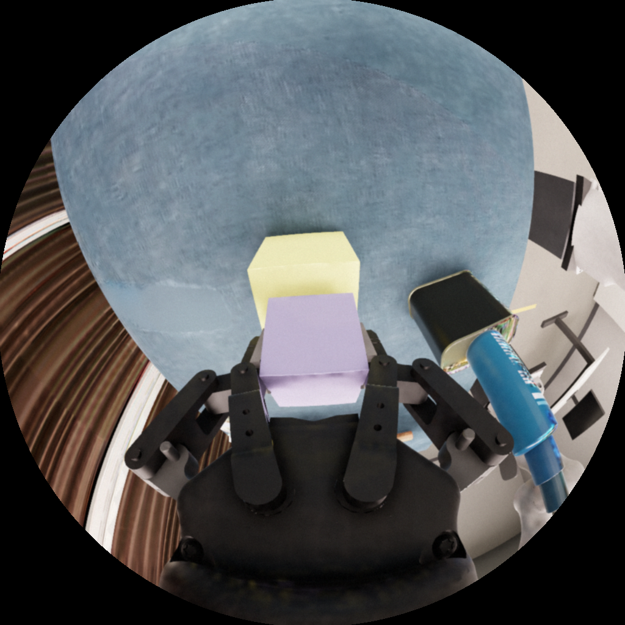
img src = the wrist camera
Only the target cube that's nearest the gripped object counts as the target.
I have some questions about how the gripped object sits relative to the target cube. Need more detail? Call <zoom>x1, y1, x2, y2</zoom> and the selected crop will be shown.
<zoom>190, 190, 430, 430</zoom>
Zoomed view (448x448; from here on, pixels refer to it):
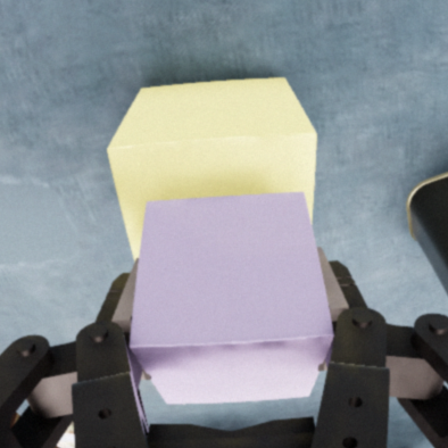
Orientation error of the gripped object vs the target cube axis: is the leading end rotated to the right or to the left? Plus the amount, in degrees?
0°
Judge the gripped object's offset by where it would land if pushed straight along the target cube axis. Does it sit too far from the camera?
Yes.
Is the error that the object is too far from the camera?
Yes
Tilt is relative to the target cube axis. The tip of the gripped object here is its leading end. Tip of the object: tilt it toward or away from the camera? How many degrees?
Away, 13°
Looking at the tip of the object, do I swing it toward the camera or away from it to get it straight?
Away
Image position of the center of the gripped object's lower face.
(228, 244)
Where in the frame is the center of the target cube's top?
(218, 226)
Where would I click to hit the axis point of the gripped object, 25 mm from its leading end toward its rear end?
(231, 305)
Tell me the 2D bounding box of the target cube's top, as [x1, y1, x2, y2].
[105, 132, 318, 297]
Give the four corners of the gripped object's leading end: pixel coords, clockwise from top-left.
(146, 200), (304, 190), (293, 279), (171, 286)
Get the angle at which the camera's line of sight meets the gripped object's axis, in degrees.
51°
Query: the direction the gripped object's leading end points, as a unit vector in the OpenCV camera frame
[-0.04, -0.76, 0.65]
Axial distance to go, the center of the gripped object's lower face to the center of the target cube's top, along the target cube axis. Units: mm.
7 mm
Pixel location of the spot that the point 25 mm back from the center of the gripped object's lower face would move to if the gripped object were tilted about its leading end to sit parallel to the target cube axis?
(231, 295)
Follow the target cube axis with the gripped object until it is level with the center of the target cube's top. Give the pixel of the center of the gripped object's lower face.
(228, 232)
